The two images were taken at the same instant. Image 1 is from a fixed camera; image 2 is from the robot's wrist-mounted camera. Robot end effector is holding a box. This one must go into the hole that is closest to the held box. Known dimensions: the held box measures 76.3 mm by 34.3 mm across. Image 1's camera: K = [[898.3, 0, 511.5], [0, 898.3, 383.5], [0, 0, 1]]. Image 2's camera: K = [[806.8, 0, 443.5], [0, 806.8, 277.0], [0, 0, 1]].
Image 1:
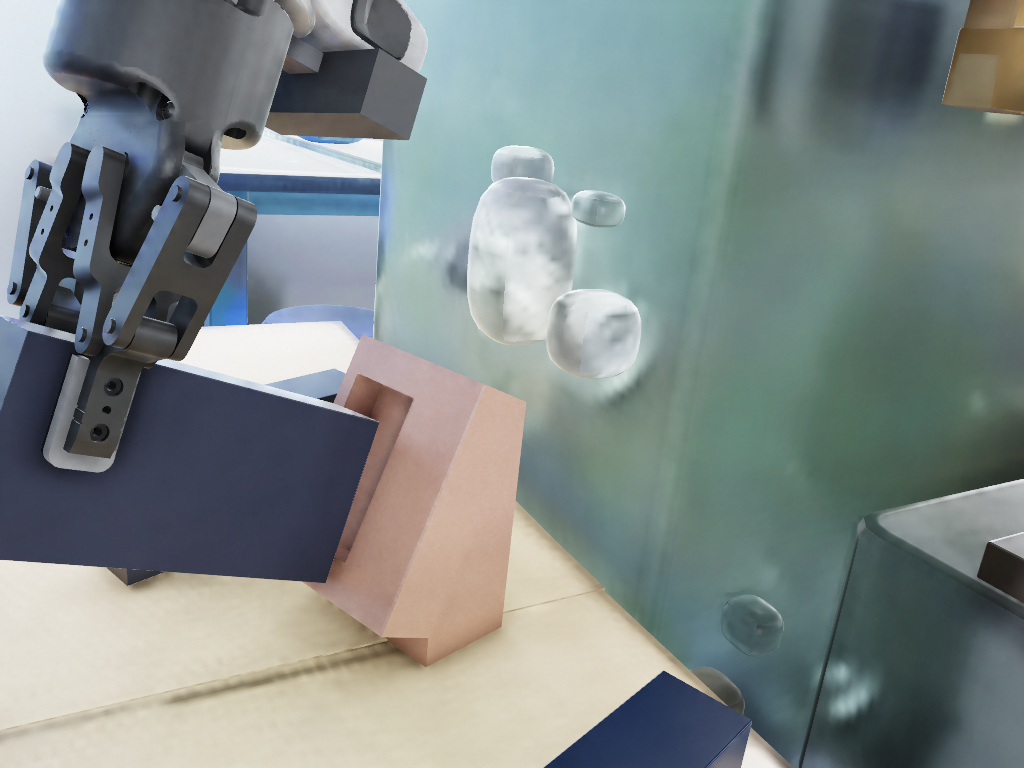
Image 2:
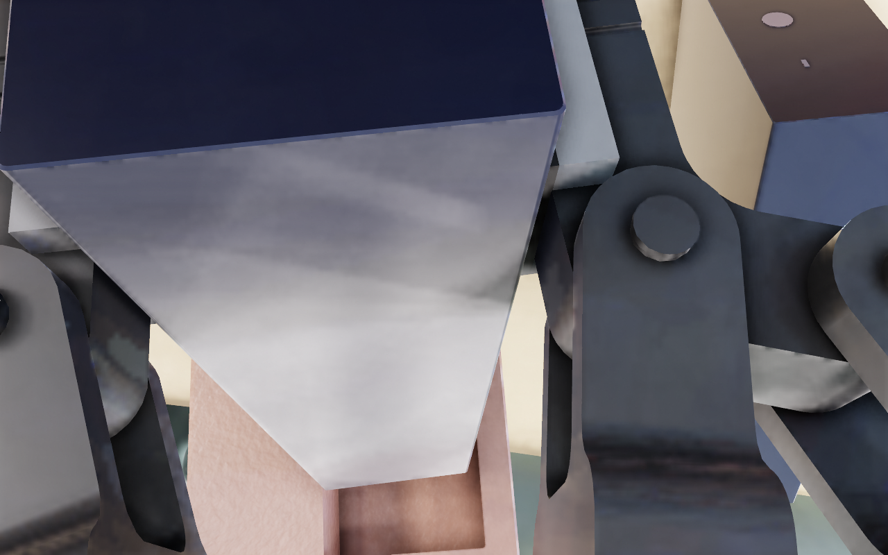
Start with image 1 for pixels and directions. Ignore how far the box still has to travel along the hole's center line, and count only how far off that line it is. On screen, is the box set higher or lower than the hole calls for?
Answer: lower
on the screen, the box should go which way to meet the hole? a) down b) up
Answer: b
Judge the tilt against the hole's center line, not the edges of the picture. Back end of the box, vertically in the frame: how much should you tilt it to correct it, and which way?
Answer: 2°, up
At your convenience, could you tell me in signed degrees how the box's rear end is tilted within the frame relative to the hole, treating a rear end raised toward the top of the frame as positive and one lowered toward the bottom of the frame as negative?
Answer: -2°
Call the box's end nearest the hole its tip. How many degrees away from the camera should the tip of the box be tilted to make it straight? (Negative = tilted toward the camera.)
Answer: 6°
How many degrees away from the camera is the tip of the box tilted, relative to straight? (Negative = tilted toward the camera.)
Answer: -6°
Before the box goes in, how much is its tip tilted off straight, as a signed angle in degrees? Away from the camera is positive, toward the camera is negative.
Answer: -6°
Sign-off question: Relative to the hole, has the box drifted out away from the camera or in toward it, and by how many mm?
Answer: Out away from the camera, 0.8 mm
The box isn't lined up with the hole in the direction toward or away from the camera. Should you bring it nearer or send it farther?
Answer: Nearer
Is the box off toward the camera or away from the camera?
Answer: away from the camera
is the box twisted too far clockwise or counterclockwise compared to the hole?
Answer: counterclockwise
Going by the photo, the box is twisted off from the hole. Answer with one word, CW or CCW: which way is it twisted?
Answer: CCW
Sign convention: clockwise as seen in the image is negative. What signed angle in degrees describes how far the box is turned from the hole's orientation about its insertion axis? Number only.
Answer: 3
